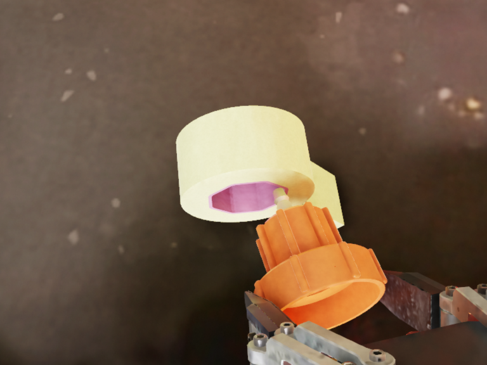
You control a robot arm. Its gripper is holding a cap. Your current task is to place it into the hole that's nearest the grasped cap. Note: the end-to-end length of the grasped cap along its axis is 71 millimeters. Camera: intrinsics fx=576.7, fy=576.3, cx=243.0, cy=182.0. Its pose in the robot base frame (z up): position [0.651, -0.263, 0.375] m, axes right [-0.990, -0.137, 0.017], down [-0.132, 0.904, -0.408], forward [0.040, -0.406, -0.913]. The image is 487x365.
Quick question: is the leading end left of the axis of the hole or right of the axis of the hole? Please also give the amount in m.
right, 0.0168 m

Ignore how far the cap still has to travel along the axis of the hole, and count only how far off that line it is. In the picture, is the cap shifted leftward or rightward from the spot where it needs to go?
It's shifted rightward.

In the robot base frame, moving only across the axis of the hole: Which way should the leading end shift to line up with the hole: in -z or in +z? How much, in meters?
-z, 0.0137 m

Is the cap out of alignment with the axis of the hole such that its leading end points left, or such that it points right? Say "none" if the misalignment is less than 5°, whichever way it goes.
left

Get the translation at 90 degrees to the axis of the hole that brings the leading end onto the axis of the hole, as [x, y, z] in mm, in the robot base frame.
[15.0, 3.9, -13.7]

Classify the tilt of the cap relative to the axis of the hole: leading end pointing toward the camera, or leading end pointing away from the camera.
away

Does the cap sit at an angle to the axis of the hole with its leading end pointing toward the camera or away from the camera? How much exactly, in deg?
away, 9°

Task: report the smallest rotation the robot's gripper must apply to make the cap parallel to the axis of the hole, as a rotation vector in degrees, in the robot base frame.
[-10, -3, -10]

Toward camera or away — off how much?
12.1 mm toward the camera.

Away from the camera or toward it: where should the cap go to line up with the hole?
Away from it

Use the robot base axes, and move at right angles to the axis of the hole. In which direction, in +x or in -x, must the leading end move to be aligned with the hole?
+x

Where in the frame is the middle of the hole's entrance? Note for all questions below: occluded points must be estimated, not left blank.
(248, 198)

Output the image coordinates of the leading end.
(277, 191)

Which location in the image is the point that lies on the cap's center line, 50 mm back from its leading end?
(310, 272)

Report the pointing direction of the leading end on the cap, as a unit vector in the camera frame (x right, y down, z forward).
[-0.29, -0.79, 0.54]

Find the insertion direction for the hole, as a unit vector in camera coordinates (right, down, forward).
[-0.11, -0.91, 0.40]

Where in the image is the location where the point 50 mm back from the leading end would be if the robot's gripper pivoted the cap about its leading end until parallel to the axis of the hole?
(291, 281)
